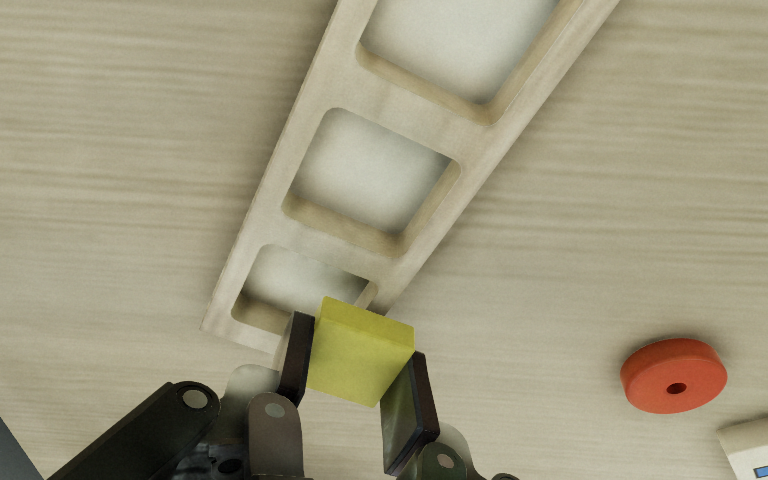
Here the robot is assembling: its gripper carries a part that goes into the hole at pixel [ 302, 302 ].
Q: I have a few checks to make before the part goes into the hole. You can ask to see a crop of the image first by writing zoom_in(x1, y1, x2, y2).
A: zoom_in(240, 80, 640, 480)
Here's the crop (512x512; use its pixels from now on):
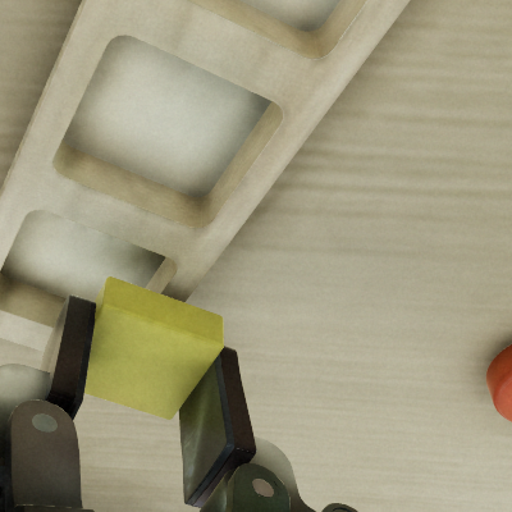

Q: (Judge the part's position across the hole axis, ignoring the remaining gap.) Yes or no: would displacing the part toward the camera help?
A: Yes

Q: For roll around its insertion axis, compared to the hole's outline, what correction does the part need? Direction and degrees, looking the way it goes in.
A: Clockwise 2°

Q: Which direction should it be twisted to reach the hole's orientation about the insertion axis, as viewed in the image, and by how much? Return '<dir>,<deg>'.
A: clockwise,2

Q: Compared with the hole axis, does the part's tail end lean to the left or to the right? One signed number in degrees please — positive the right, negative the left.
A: -1

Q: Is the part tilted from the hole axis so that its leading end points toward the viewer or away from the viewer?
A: Away

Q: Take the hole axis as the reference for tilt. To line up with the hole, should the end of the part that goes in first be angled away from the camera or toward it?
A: toward

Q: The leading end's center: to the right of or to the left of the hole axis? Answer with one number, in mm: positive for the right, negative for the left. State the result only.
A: 18

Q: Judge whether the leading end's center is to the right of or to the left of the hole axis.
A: Right

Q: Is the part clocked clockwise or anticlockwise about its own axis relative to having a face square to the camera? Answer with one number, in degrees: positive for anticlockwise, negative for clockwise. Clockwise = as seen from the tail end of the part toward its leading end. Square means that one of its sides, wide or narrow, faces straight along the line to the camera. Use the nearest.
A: -18

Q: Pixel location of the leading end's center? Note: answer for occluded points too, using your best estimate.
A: (142, 335)

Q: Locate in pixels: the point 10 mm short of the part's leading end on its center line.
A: (139, 364)

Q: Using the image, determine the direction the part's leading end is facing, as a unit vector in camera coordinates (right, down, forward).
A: [0.03, -0.58, 0.81]

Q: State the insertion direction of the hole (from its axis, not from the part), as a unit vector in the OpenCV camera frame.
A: [0.03, -0.64, 0.77]

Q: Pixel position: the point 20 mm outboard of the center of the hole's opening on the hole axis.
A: (67, 346)

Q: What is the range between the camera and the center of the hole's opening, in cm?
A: 18.6 cm

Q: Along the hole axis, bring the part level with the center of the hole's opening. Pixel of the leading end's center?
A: (145, 313)

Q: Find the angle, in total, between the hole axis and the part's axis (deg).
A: 4°
